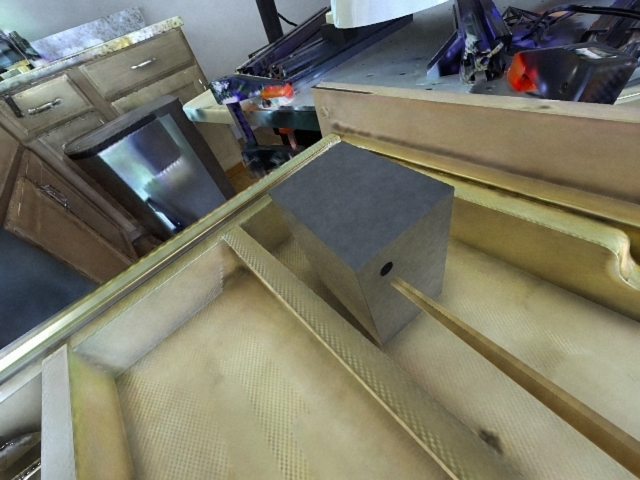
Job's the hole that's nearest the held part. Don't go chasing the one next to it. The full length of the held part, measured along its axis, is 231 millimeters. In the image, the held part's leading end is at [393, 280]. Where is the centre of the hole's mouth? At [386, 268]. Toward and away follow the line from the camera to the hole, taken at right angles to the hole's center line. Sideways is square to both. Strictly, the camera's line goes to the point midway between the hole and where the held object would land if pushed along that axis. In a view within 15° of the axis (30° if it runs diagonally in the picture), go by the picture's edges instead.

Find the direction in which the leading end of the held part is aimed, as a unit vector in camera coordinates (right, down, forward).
[-0.61, -0.48, 0.62]
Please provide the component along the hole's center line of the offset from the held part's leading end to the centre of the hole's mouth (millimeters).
4.3 mm
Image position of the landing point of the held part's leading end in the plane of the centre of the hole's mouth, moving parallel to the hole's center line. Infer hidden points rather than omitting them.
[382, 271]
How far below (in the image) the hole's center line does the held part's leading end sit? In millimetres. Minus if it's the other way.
1.3
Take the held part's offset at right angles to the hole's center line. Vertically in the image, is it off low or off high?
Low
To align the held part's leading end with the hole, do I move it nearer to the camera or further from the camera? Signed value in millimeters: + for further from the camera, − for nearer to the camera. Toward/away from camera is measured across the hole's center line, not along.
0.9
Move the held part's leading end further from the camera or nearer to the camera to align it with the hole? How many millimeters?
Further, 0.9 mm
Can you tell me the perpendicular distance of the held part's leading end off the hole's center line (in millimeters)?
1.6 mm
